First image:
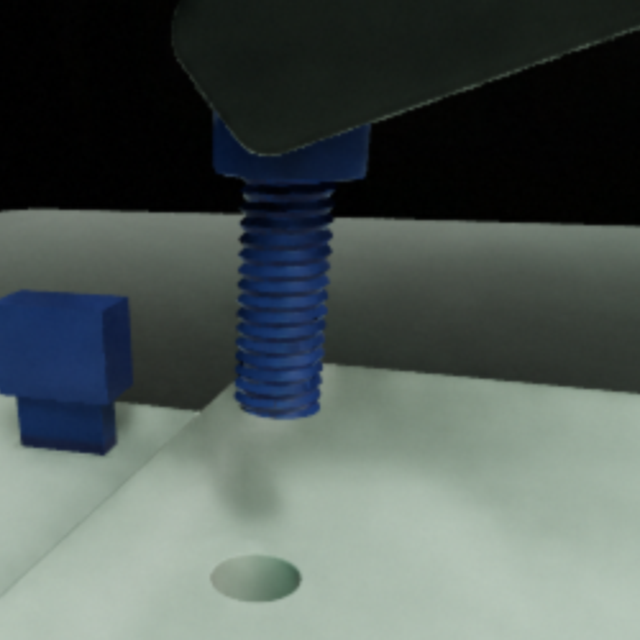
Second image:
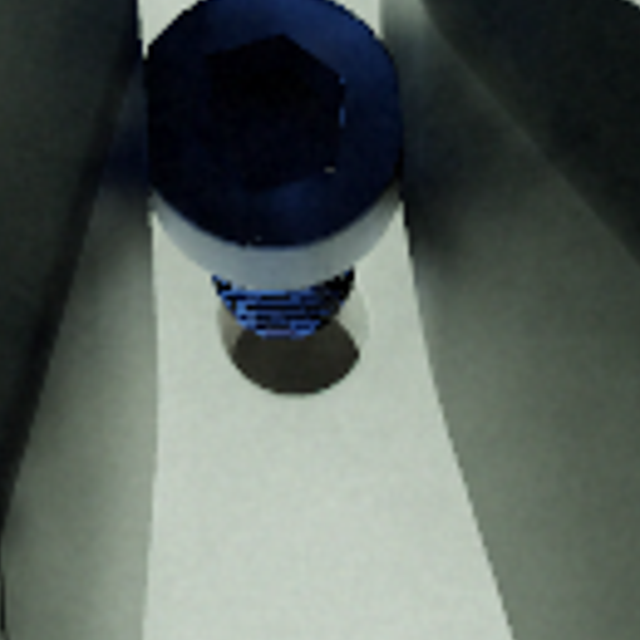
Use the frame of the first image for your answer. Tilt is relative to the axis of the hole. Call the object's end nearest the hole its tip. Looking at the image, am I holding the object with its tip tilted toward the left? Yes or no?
Yes

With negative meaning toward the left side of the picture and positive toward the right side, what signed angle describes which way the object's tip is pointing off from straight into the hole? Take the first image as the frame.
-2°

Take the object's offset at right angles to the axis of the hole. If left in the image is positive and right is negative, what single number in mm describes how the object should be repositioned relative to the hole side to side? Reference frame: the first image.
+1.7 mm
